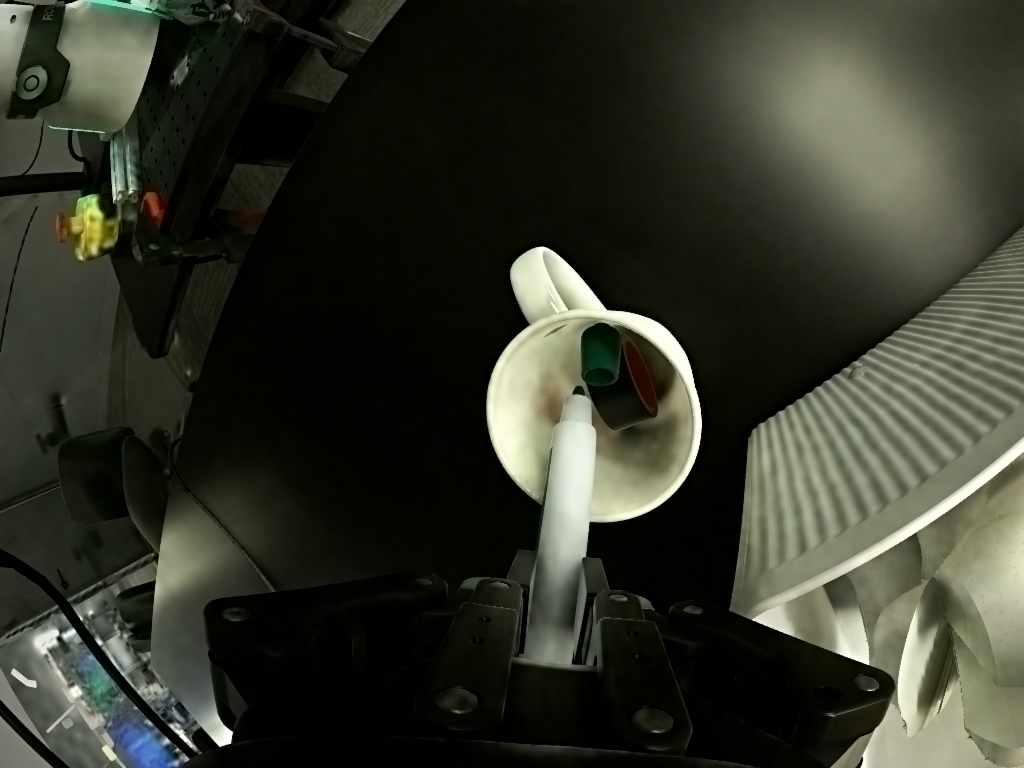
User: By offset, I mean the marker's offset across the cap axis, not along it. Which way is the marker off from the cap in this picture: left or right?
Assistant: left
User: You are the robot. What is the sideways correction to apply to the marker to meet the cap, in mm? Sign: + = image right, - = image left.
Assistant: +8.3 mm
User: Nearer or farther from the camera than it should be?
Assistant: nearer
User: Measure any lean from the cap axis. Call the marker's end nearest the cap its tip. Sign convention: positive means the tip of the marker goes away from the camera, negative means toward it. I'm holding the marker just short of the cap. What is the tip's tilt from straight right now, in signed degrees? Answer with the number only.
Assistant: 3
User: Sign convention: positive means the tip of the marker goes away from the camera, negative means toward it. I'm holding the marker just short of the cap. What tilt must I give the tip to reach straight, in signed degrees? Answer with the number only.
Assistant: -3
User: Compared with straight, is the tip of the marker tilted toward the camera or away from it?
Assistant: The tip is tilted 3° away from the camera.
